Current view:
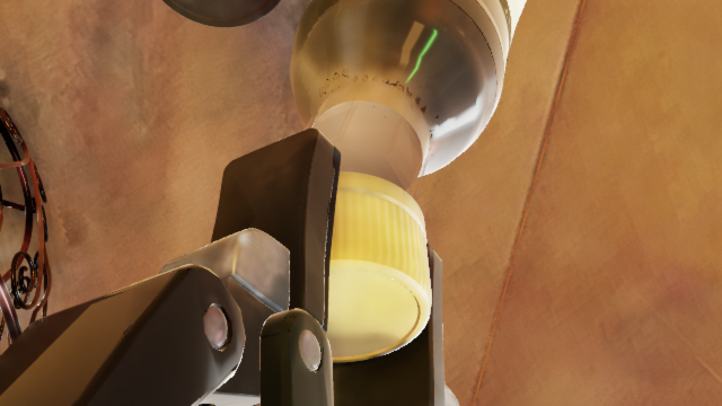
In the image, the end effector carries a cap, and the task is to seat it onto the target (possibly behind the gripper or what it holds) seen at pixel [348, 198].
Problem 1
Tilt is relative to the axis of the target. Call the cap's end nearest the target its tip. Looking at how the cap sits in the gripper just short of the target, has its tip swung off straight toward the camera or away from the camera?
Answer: Its tip has swung 9° toward the camera.
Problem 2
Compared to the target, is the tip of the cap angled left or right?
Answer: Left.
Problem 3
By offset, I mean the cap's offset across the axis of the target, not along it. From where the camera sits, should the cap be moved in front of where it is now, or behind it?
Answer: in front
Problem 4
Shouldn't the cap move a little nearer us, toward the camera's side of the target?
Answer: Yes
